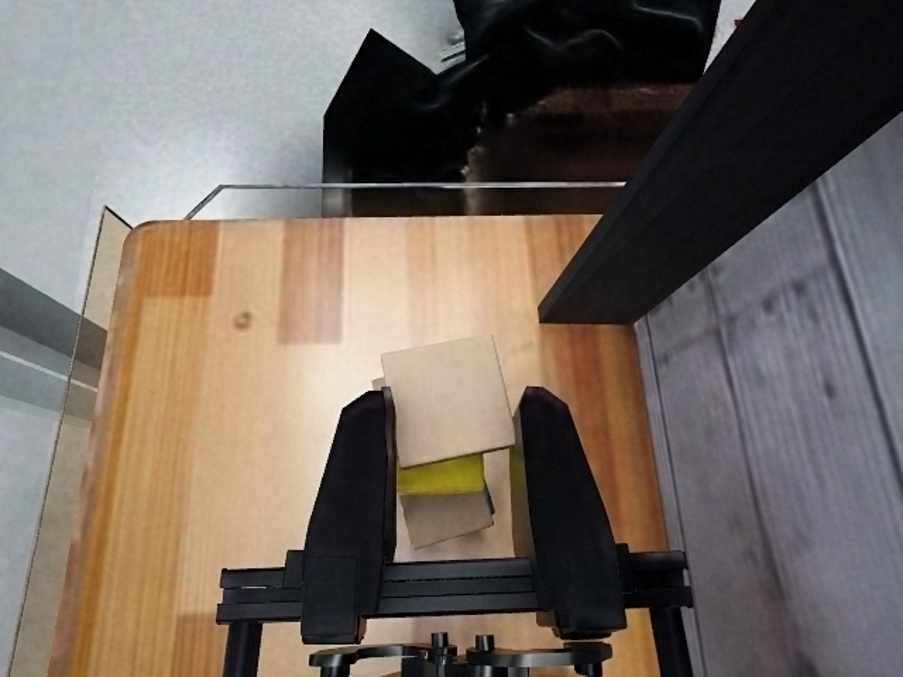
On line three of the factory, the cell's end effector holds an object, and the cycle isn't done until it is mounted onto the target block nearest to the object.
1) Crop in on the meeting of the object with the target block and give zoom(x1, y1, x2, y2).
zoom(330, 270, 590, 530)
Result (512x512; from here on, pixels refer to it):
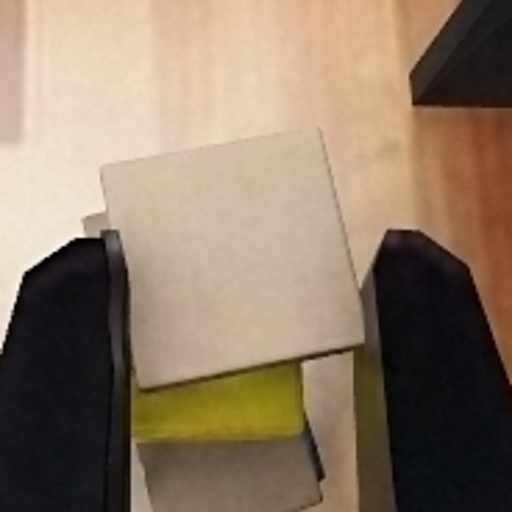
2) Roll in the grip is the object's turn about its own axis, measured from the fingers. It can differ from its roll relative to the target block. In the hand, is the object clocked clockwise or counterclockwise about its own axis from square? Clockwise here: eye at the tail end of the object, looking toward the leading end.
Counterclockwise
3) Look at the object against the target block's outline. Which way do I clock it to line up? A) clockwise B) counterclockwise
A
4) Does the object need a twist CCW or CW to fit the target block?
It needs an 11° twist CW.
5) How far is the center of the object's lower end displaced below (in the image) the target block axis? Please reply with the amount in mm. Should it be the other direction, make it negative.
-8.4
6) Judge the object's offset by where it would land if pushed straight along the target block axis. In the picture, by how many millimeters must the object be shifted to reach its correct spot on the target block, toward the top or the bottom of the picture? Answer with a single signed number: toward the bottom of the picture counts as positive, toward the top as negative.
+8.4 mm
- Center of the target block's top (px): [204, 341]
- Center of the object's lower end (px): [227, 269]
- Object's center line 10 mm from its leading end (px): [231, 257]
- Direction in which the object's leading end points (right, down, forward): [-0.07, 0.28, 0.96]
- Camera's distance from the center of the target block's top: 15.9 cm
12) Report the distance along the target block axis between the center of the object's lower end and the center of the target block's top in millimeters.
Hard to tell when looking along the axis: roughly 11 to 27 mm. A look from the side would help.
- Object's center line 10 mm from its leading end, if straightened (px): [230, 255]
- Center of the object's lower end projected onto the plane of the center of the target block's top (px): [222, 285]
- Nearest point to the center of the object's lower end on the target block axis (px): [207, 329]
